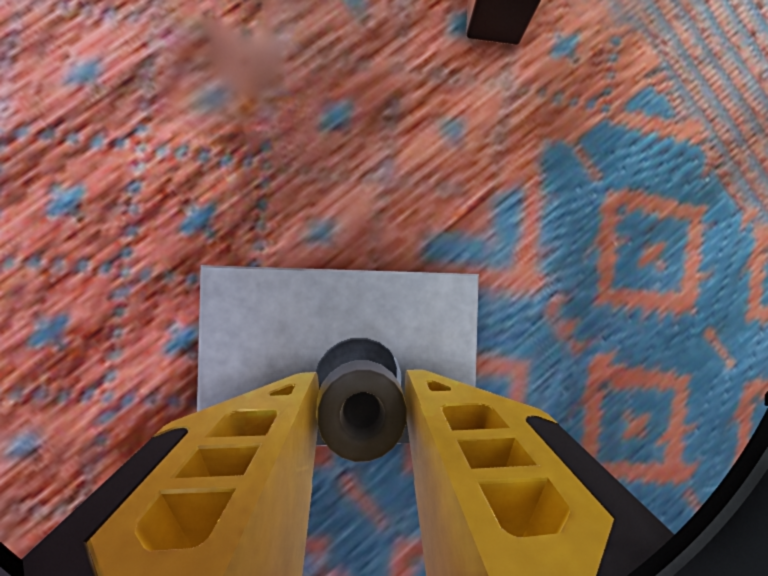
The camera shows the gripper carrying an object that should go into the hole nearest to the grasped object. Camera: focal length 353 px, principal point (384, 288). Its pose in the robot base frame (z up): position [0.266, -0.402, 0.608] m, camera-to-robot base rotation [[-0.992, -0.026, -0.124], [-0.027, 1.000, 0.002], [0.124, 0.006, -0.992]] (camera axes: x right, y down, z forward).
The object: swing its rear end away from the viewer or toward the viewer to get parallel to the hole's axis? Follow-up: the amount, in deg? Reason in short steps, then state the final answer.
If it were straight, the object would be seen about 19° from end-on
It's seen about 13° from end-on
Its rear end leans 19 - 13 = 6° toward the viewer, so its leading end points away from the viewer
Answer: 6° away
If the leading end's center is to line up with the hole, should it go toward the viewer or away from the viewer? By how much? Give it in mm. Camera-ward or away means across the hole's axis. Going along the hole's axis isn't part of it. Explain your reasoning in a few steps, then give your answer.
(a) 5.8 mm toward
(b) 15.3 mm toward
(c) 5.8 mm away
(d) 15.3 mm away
Leading end at (360, 403), hole at (358, 381)
Gap along the axis ≈ 3.0 mm
Pushed straight in, it lands at (360, 400)
Its miss has a component of 19.1 px away from the viewer
Scale that way ≈ 3.29 px/mm
Offset = 19.1 / 3.29 = 5.8 mm
Answer: a
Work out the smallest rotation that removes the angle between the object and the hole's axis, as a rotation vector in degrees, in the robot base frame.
[-5, -1, 0]
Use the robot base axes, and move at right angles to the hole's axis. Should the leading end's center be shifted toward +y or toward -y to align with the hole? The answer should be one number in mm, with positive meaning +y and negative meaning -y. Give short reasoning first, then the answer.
Move to the right ≈ 0.6 mm, along [-0.98, -0.21, 0.00]
Move away from the viewer ≈ -5.8 mm, along [-0.21, 0.98, 0.00]
y: 0.6 × -0.21 + -5.8 × 0.98 = -5.8 mm
Answer: -5.8
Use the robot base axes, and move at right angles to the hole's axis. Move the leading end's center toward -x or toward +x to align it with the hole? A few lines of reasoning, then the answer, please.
Move to the right ≈ 0.6 mm, along [-0.98, -0.21, 0.00]
Move away from the viewer ≈ -5.8 mm, along [-0.21, 0.98, 0.00]
x: 0.6 × -0.98 + -5.8 × -0.21 = 0.6 mm
Answer: +x
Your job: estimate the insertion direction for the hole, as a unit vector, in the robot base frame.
[0.00, 0.00, -1.00]
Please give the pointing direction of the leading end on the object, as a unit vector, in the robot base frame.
[-0.02, 0.09, -1.00]
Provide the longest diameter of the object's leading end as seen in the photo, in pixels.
90
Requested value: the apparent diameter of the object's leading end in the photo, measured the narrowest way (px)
86
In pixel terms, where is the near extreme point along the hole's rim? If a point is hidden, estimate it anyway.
(350, 338)
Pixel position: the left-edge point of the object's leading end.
(316, 413)
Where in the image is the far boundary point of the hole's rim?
(366, 423)
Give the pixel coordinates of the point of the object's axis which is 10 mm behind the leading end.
(362, 412)
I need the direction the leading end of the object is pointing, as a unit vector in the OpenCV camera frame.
[-0.11, 0.09, 0.99]
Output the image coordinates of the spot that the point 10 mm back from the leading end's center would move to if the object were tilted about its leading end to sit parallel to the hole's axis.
(362, 416)
